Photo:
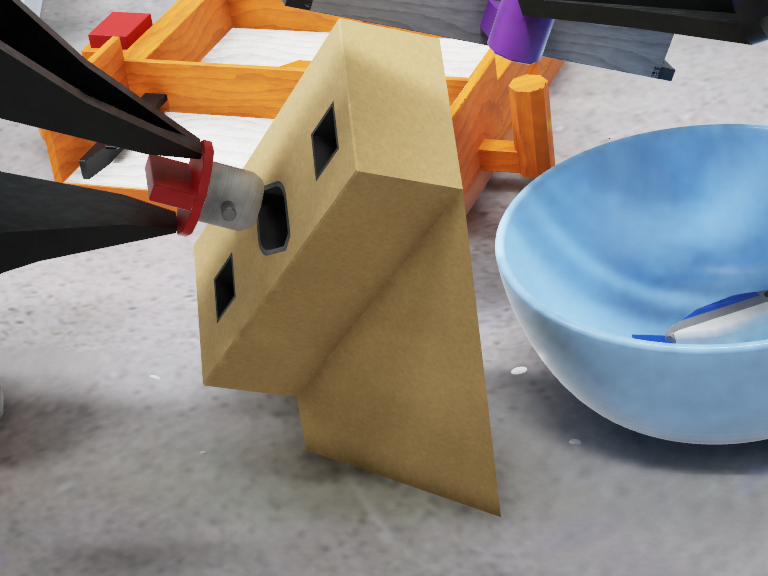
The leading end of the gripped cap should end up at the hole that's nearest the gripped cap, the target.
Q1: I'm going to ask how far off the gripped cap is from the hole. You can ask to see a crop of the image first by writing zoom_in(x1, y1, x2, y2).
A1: zoom_in(100, 70, 340, 310)
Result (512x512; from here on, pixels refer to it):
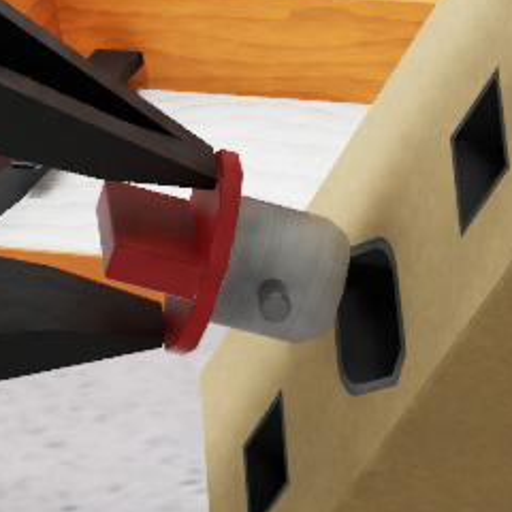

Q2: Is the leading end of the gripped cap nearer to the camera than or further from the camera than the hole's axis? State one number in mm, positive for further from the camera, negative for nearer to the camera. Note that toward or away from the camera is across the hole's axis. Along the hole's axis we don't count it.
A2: -4

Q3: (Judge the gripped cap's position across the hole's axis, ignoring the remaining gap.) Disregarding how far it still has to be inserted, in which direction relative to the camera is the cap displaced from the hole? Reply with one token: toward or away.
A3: toward
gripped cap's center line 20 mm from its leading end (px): (183, 247)

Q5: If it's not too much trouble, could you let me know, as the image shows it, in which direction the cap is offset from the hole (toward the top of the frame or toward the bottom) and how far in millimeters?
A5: Toward the top of the frame, 3 mm
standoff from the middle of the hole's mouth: 6 mm
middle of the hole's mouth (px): (367, 316)

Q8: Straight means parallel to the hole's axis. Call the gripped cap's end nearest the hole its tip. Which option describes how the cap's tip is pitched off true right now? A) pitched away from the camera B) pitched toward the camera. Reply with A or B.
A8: B

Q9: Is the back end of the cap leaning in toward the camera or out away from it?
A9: away

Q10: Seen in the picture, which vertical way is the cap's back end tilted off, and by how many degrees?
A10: Up, 5°

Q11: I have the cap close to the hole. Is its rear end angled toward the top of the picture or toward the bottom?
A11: Top
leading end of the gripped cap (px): (333, 286)
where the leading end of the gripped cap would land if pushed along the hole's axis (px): (380, 293)
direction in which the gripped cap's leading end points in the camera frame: [0.93, 0.23, 0.27]
